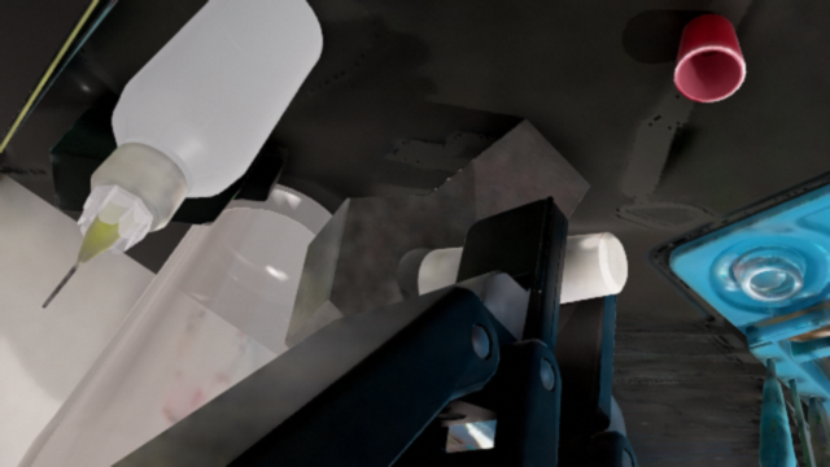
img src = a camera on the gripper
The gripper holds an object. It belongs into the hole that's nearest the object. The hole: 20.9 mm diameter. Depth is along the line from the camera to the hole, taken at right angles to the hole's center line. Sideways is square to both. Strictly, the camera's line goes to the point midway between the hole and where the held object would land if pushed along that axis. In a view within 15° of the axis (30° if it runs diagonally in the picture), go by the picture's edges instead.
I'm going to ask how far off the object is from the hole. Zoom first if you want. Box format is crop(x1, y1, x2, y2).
crop(280, 80, 610, 410)
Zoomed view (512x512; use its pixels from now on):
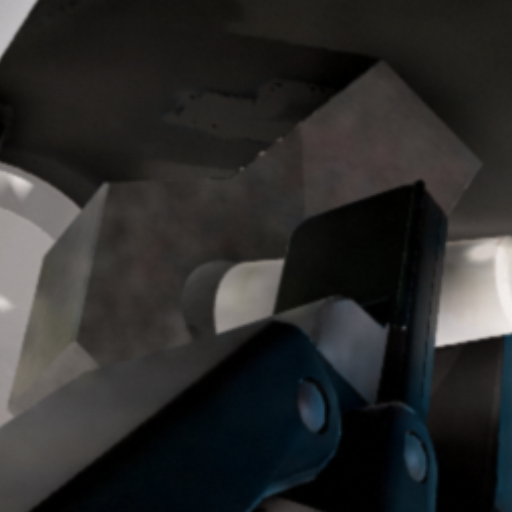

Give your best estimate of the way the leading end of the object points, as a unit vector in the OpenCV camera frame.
[-0.77, 0.16, 0.62]

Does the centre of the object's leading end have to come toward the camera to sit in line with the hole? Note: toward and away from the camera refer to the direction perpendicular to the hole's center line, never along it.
no

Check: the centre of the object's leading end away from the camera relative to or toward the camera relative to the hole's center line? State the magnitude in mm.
toward, 3 mm

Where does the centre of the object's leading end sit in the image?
x=249, y=320

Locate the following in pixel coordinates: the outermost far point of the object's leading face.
x=277, y=294

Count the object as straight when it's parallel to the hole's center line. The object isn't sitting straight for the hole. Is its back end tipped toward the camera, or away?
Away

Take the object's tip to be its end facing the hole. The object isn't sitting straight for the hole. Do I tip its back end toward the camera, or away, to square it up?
Toward

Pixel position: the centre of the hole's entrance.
x=239, y=319

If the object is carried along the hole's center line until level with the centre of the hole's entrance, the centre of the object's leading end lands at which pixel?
x=235, y=332

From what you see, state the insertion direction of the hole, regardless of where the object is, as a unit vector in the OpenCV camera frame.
[-0.50, 0.49, 0.71]
